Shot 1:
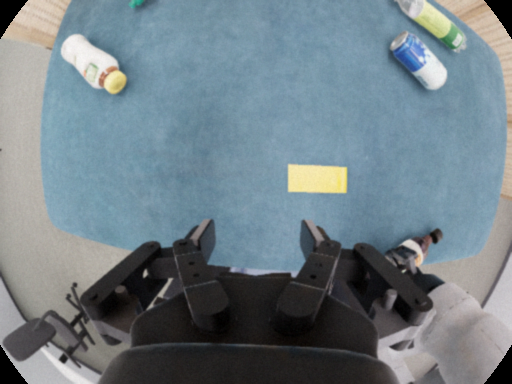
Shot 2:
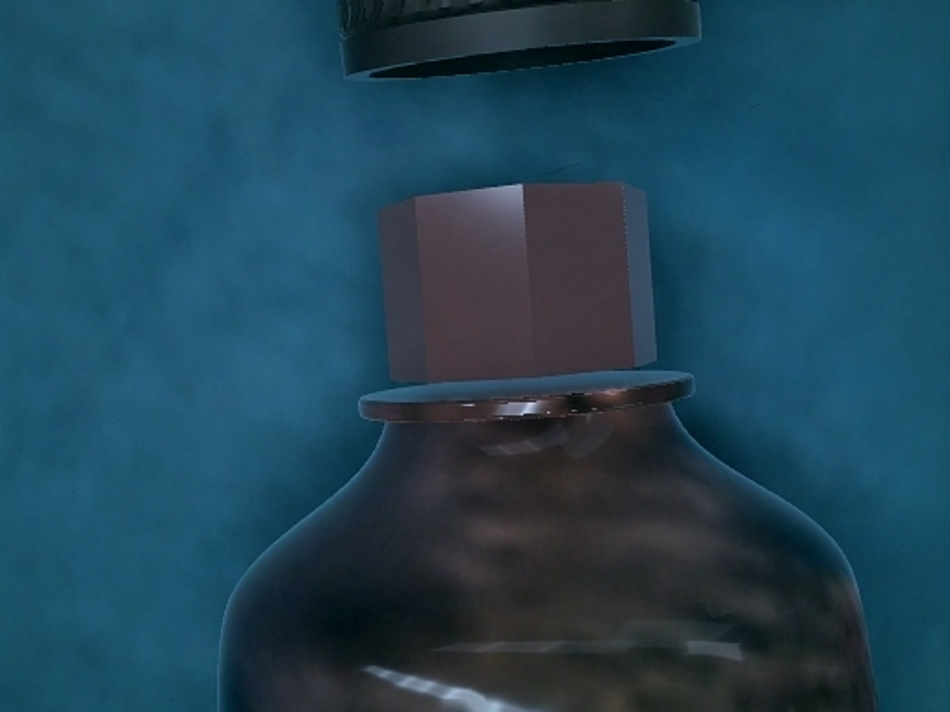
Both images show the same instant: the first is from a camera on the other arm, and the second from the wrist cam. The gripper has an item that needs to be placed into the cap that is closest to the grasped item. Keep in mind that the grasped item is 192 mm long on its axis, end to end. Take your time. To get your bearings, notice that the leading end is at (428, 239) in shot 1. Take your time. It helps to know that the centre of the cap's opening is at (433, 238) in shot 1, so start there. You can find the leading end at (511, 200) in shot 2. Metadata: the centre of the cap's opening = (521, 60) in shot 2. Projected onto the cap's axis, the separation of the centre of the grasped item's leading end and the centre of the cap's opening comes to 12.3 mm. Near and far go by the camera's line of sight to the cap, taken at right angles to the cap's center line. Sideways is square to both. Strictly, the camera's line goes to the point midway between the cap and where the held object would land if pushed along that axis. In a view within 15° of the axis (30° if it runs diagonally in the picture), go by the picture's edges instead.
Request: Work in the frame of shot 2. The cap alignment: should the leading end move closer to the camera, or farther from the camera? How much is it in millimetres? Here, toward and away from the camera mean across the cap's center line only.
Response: Can't tell exactly from this view: probably between 14.0 mm closer and 3.0 mm closer. A closer look or another angle would help.
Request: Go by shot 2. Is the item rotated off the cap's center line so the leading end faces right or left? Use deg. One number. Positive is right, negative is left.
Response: 1
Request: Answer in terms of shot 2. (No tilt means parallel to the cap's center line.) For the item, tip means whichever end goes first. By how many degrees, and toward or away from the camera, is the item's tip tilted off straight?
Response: 9 degrees, away from the camera.
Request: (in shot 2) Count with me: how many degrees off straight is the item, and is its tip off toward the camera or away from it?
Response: 9 degrees, away from the camera.
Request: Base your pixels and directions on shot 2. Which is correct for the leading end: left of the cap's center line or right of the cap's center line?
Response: left
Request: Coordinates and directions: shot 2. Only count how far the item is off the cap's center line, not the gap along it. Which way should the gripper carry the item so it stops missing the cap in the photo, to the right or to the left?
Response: It should carry it to the right.
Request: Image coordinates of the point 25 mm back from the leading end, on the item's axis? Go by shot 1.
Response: (422, 244)
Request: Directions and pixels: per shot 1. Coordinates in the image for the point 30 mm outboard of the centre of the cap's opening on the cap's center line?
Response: (424, 244)
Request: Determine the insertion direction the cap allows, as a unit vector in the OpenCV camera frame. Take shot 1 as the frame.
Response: [0.91, -0.41, -0.10]
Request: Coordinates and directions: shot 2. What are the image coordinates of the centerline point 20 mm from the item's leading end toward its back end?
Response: (527, 411)
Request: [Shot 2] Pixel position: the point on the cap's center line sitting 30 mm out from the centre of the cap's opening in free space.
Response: (552, 394)
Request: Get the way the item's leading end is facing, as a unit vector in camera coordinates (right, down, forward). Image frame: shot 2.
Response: [-0.07, -1.00, -0.04]
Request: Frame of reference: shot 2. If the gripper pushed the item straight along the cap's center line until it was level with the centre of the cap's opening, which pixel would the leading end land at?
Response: (499, 66)
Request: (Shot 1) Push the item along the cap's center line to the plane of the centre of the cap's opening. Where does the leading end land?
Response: (431, 236)
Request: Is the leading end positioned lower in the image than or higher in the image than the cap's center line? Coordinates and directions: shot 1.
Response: higher
